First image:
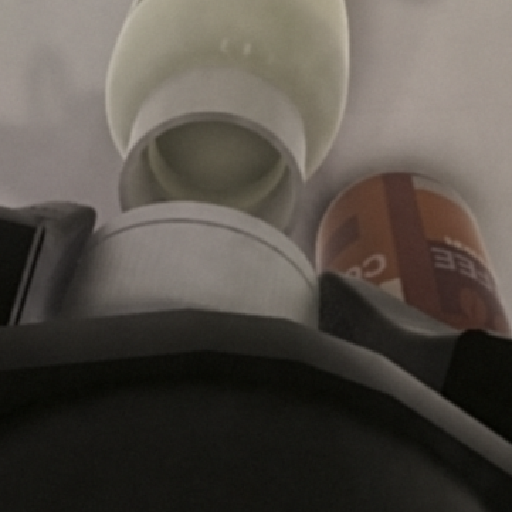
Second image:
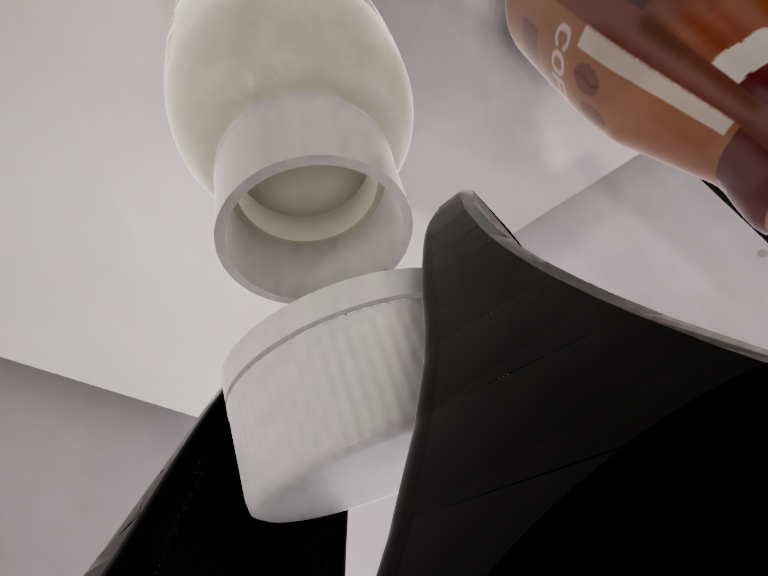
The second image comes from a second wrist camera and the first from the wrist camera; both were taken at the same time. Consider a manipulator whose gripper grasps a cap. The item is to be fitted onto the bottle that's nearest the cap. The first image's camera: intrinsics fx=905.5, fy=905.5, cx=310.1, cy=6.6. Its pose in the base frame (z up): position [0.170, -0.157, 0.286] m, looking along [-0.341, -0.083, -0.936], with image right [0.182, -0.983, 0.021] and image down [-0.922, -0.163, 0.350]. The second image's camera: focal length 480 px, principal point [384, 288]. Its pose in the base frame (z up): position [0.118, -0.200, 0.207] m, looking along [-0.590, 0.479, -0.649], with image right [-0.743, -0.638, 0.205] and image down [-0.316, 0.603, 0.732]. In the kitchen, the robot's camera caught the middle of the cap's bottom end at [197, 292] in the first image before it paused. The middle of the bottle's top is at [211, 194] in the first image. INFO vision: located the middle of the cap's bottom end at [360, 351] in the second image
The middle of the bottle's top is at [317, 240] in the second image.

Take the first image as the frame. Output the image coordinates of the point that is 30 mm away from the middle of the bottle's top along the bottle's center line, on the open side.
[195, 304]
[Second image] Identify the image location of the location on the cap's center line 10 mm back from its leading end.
[382, 415]
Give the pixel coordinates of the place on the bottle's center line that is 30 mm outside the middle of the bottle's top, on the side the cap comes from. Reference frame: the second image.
[344, 395]
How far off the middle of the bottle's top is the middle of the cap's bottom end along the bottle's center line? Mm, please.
22 mm
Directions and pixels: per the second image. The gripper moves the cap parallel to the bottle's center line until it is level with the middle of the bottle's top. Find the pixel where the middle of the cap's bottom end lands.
[338, 249]
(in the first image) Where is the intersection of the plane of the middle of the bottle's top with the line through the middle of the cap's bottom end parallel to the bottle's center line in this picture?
[208, 215]
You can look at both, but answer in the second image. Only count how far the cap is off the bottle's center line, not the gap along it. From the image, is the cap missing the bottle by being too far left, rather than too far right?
No
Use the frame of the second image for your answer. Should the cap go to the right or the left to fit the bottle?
It should go to the left.
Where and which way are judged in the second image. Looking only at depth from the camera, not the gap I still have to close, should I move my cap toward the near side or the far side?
Toward the near side.
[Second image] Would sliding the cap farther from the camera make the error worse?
Yes
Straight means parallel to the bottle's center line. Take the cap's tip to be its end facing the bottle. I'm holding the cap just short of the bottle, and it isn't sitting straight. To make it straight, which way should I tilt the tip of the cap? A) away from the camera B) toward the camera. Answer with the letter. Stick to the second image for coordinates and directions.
A
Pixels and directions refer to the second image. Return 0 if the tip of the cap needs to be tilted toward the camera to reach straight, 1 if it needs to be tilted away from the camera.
1
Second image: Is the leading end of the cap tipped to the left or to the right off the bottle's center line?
Left
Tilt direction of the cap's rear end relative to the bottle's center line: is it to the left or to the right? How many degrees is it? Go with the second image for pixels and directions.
7° right
